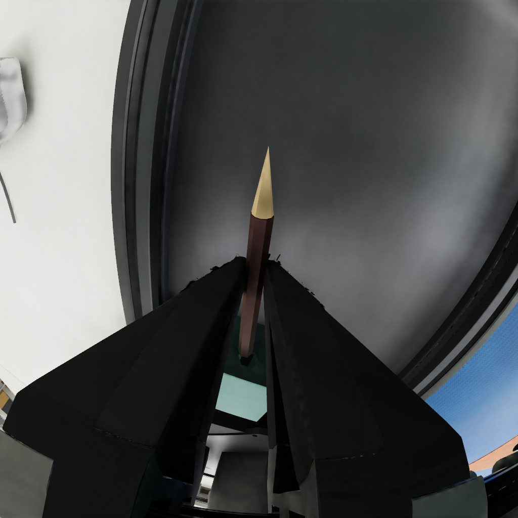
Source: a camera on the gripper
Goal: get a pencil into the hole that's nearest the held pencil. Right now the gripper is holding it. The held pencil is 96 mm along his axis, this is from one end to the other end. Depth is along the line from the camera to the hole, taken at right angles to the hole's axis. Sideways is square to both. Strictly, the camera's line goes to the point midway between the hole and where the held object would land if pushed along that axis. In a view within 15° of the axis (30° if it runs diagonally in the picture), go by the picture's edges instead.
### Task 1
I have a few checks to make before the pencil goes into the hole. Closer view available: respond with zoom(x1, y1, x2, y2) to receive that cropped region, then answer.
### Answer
zoom(200, 300, 300, 400)
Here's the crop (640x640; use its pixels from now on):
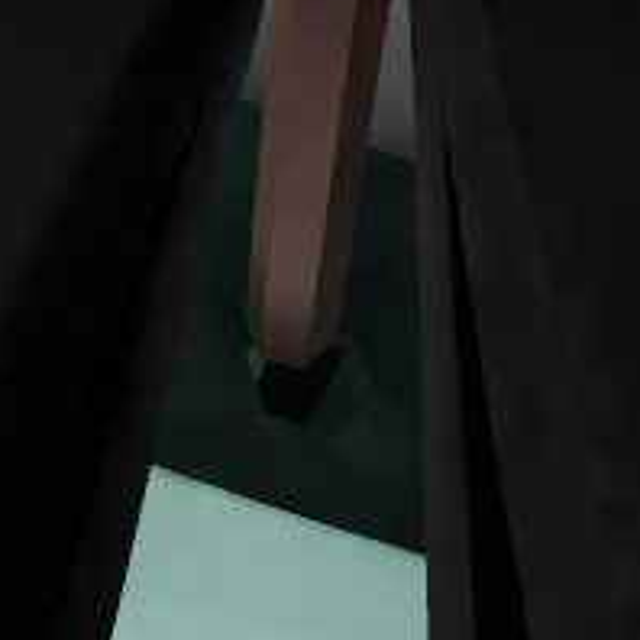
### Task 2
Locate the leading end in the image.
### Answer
(289, 332)
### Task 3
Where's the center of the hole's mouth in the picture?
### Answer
(311, 375)
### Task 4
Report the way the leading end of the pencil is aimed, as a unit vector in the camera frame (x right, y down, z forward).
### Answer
[-0.11, 0.77, 0.63]
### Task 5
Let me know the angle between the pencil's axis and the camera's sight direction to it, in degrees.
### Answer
31°
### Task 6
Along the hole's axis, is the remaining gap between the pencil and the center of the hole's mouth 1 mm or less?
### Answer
yes
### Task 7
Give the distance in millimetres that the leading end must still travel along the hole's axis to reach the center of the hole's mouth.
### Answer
1 mm
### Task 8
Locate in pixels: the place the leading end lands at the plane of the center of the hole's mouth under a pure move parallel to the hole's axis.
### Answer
(287, 337)
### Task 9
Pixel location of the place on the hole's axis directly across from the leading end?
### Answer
(313, 370)
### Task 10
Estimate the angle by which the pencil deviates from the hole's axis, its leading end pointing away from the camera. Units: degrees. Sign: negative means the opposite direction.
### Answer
9
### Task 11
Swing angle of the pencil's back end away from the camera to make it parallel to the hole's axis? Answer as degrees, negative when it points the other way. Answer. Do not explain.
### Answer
9
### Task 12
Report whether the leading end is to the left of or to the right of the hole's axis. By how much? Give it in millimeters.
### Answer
left, 3 mm
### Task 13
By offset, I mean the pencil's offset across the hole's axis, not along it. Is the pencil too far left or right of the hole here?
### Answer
left
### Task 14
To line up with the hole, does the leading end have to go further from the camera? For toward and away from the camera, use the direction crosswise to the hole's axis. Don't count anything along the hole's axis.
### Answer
no
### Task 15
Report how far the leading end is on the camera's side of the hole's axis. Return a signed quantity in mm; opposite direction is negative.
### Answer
-2
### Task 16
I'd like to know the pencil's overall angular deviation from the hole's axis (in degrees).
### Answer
13°
